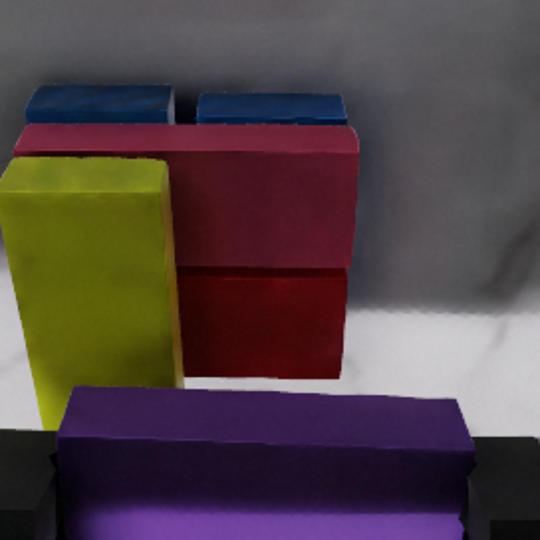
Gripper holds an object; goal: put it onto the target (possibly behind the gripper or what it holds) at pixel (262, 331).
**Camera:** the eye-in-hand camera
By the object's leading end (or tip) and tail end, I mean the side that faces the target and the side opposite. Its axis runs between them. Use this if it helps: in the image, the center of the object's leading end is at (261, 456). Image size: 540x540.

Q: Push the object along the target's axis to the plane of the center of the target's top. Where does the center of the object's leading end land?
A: (261, 330)
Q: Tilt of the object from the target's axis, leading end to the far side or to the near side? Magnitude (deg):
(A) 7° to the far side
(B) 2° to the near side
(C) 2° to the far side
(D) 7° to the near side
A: A
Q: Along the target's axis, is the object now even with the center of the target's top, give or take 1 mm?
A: no
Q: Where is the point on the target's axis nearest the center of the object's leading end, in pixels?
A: (263, 458)
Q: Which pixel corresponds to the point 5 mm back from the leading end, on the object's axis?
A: (261, 497)
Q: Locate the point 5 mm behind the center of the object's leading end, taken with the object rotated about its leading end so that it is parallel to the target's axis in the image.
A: (261, 501)
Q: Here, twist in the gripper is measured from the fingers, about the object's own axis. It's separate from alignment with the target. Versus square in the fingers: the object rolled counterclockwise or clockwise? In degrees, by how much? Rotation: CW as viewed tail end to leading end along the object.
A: 2° clockwise
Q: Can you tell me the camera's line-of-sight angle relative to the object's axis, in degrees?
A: 49
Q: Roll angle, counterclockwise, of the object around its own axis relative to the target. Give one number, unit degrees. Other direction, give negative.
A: -1
